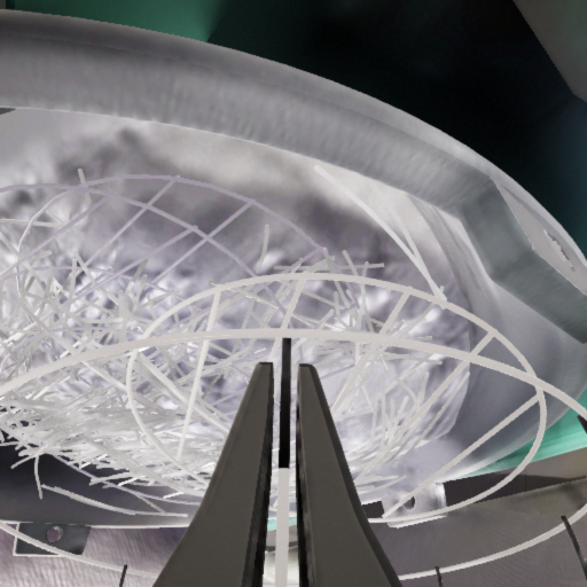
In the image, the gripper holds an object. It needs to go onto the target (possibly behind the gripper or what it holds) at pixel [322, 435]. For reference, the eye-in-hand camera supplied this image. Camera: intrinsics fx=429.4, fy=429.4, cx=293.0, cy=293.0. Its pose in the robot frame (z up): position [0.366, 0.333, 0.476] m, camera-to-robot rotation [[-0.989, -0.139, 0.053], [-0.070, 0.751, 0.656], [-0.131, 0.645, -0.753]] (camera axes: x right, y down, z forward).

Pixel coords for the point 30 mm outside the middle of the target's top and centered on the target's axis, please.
x=316, y=500
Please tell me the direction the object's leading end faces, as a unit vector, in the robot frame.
[0.13, -0.07, -0.99]
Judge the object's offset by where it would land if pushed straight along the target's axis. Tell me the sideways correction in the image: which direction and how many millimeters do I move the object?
Right, 15 mm
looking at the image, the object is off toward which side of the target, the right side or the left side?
the left side
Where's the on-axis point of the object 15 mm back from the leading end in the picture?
x=278, y=554
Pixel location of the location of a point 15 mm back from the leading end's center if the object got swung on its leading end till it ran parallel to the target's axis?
x=273, y=552
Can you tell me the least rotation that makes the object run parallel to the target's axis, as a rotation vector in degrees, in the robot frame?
[4, 7, 0]
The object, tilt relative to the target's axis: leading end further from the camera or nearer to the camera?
nearer
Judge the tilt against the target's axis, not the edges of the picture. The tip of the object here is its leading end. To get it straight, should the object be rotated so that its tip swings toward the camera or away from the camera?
Away from the camera
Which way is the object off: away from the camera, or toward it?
away
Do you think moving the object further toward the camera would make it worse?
No
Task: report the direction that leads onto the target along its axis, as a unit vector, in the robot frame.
[0.00, 0.00, -1.00]
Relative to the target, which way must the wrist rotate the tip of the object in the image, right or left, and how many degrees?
Right, 7 degrees
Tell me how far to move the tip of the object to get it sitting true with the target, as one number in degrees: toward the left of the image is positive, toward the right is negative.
-7°
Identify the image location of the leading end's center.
x=279, y=514
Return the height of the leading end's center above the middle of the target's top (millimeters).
33
